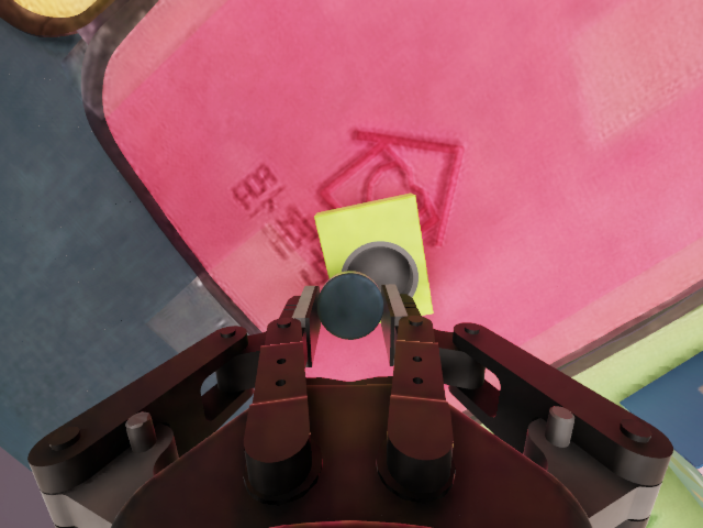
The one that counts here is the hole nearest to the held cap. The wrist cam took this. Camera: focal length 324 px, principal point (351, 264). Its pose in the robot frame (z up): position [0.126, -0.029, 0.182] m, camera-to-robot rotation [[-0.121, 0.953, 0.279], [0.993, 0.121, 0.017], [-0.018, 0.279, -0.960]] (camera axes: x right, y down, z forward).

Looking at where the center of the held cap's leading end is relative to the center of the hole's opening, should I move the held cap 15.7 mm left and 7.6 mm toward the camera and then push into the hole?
Not yet. That move goes the wrong way. Tilt the held cap's tail end 15 deg away from the camera, pivoting on its leading end. Shift the held cap 15.7 mm right and 7.6 mm toward the camera. Then guide it straight in.
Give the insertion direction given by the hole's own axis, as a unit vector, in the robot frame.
[0.00, 0.00, -1.00]
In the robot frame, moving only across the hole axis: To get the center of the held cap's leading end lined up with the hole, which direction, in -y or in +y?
+y
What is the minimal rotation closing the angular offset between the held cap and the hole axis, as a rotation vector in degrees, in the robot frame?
[-1, 16, 0]
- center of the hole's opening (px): (379, 279)
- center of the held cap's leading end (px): (350, 302)
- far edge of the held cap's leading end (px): (352, 333)
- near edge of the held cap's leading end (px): (348, 270)
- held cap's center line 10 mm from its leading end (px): (350, 304)
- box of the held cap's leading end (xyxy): [319, 270, 381, 333]
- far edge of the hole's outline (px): (381, 310)
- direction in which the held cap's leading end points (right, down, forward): [0.00, -0.01, 1.00]
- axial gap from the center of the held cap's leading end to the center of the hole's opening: 10.3 mm
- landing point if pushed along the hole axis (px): (351, 294)
